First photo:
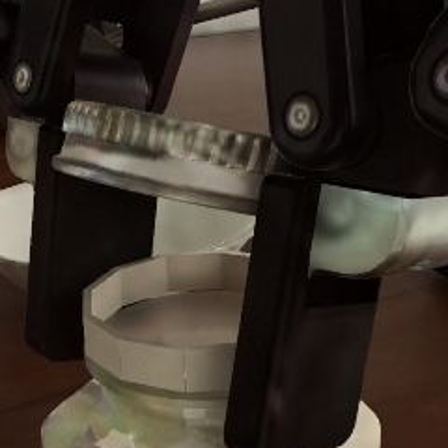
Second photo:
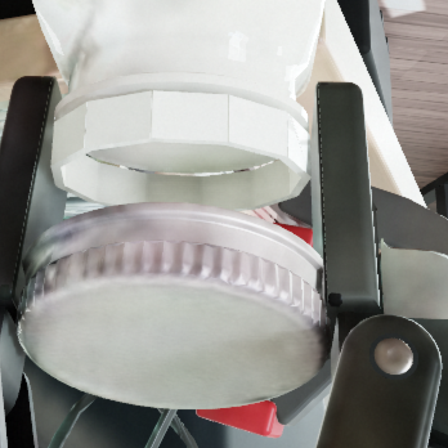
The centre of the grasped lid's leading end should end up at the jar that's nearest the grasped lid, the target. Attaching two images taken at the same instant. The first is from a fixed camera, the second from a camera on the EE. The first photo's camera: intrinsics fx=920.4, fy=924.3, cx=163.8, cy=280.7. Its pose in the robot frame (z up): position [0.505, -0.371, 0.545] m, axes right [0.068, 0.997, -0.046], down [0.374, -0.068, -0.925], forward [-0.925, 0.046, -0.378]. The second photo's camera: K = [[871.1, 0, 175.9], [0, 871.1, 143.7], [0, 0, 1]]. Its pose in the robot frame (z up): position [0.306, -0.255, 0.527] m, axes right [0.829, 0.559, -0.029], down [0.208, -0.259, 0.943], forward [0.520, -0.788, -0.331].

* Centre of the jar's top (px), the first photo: (205, 293)
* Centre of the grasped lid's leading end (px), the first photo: (200, 196)
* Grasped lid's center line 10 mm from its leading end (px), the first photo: (214, 128)
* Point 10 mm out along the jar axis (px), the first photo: (203, 231)
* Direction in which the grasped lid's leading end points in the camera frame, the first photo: [-0.19, 0.97, 0.17]
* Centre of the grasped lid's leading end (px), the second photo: (175, 286)
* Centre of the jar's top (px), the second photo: (179, 182)
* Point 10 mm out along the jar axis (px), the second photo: (177, 248)
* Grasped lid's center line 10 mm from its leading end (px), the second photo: (172, 351)
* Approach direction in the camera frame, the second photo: [0.03, -0.94, 0.33]
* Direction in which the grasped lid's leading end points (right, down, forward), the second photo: [0.05, -0.79, 0.61]
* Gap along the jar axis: 16 mm
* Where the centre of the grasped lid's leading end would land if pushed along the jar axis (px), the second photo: (178, 182)
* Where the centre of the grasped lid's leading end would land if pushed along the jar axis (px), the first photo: (204, 293)
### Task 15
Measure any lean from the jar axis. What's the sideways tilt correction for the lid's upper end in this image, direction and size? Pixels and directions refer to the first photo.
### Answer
Left, 13°
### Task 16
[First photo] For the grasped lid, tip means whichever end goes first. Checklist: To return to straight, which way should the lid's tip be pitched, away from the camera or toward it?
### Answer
The tip should be pitched 13° away from the camera.
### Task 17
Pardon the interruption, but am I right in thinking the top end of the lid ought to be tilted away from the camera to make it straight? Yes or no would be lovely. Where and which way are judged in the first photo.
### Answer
No
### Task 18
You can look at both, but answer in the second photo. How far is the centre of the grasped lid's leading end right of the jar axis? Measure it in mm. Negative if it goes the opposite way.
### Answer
0
